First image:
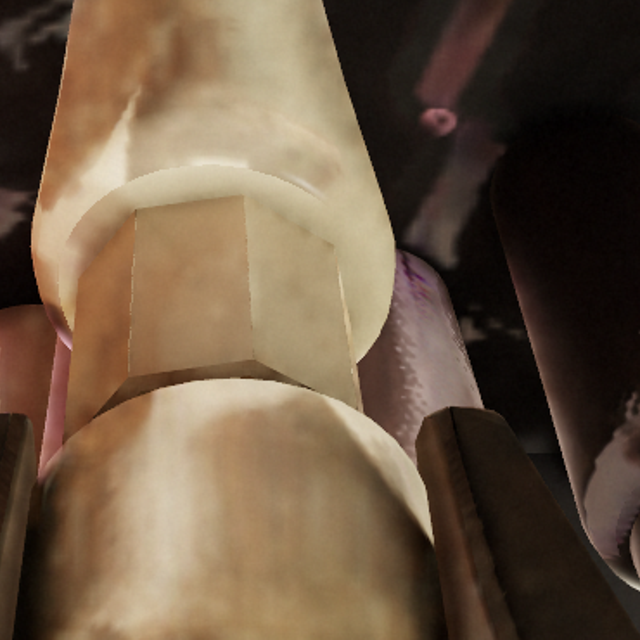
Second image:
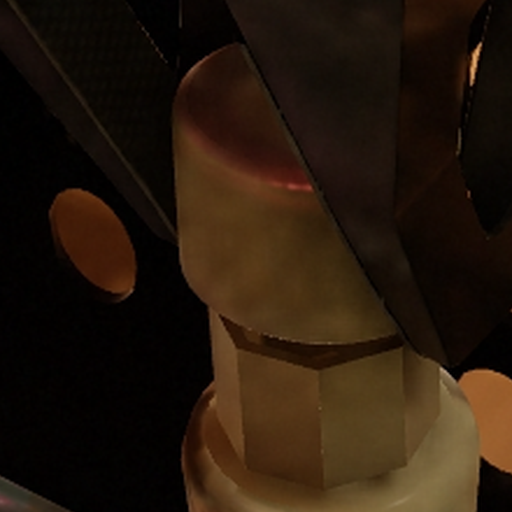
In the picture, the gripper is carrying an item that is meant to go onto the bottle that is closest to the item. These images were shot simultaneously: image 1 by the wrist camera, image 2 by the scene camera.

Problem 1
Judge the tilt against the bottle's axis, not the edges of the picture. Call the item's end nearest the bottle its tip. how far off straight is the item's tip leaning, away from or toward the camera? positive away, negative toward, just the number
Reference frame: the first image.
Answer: +4°

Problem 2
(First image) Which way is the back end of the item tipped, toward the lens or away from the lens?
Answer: Toward the lens

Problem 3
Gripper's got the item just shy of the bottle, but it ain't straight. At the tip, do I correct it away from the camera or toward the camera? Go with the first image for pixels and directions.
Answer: Toward
